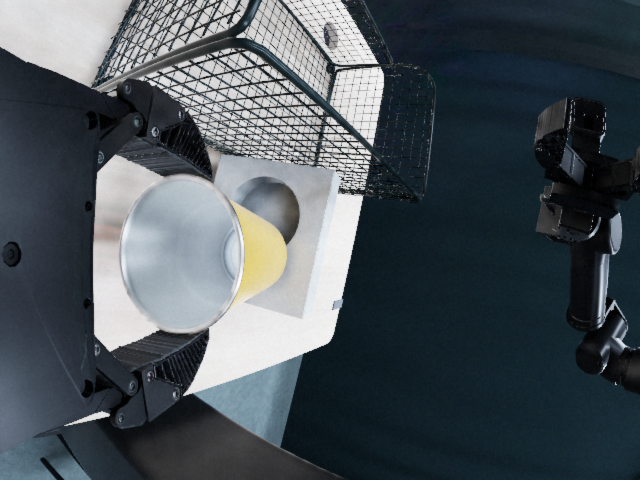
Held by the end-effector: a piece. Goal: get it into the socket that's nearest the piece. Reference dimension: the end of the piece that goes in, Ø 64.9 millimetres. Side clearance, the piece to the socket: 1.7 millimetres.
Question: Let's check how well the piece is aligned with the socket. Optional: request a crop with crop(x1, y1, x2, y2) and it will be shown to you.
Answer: crop(140, 160, 380, 400)
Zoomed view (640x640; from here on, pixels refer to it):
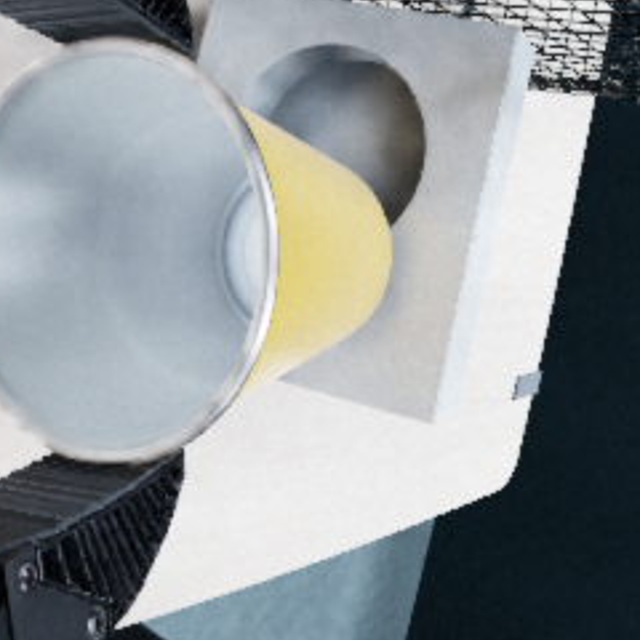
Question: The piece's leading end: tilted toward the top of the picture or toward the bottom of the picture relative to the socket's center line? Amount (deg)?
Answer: 0°
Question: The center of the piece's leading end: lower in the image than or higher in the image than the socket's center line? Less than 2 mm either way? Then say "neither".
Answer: lower
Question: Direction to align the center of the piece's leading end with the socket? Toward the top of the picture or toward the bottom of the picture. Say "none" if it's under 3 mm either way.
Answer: up
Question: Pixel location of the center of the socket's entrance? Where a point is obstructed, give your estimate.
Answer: [322, 148]
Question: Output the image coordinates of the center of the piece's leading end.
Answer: [302, 252]
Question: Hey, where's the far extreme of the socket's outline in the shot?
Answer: [230, 135]
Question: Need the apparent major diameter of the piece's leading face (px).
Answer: 188
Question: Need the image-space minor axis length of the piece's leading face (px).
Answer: 170
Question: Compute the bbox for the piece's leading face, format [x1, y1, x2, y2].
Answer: [220, 158, 392, 346]
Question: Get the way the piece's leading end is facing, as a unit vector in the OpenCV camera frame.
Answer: [0.20, 0.05, 0.98]
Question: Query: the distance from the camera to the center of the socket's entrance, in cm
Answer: 27.0 cm
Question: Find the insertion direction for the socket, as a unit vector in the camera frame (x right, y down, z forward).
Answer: [0.19, 0.05, 0.98]
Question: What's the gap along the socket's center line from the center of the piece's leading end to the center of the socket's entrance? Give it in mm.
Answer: 3 mm
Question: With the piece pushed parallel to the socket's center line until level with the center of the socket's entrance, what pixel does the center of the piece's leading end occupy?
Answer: [306, 252]
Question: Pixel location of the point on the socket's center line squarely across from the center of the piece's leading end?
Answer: [319, 147]
